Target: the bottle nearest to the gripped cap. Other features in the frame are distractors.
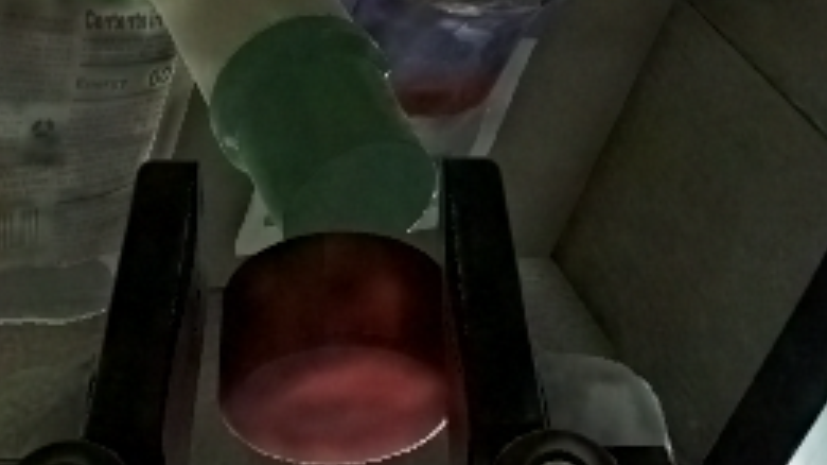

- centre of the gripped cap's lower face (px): (337, 299)
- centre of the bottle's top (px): (361, 205)
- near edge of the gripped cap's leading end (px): (302, 232)
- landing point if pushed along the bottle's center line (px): (302, 227)
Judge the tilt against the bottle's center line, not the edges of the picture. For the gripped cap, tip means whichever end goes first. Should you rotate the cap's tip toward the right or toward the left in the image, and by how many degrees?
Toward the left, 21°
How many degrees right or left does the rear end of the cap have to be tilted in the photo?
21° right.
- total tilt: 21°
